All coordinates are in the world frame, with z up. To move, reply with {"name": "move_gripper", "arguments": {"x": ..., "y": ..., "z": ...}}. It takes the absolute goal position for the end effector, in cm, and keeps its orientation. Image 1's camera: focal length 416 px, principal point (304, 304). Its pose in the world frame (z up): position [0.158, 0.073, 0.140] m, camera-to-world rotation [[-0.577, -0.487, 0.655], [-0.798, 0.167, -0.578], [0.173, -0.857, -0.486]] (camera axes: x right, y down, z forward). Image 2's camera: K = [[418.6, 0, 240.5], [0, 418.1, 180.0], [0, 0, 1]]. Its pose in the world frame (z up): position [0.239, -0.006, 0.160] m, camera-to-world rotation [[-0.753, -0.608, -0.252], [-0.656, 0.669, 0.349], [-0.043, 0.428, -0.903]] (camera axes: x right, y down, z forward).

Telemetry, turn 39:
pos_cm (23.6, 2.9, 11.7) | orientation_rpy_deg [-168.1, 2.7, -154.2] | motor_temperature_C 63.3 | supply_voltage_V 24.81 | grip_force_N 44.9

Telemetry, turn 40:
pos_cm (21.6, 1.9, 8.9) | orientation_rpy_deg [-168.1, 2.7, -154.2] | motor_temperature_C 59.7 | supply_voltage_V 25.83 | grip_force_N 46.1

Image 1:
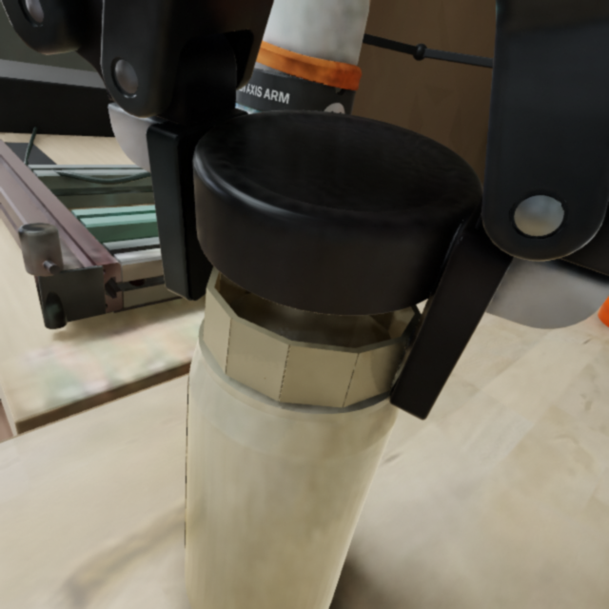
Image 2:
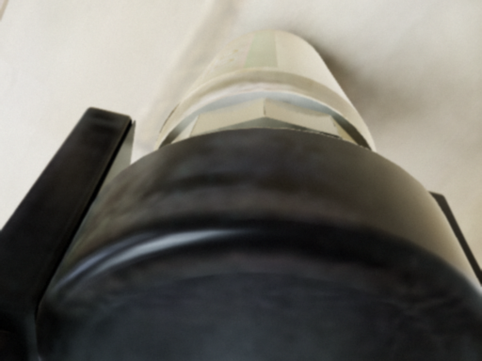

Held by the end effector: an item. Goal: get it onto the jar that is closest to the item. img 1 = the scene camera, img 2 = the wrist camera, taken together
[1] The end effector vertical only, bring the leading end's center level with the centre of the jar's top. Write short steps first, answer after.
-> Now at (21.6, 1.9, 8.9)
Move by (0.0, 0.0, -1.1)
x: 21.6 + 0.0 = 21.6
y: 1.9 + 0.0 = 1.9
z: 8.9 - 1.1 = 7.8
Final answer: {"name": "move_gripper", "arguments": {"x": 21.6, "y": 1.9, "z": 7.8}}

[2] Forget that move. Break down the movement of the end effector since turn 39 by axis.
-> (-2.0, -1.0, -2.8)

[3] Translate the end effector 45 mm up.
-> {"name": "move_gripper", "arguments": {"x": 21.6, "y": 1.9, "z": 13.4}}

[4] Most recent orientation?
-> [-168.1, 2.7, -154.2]
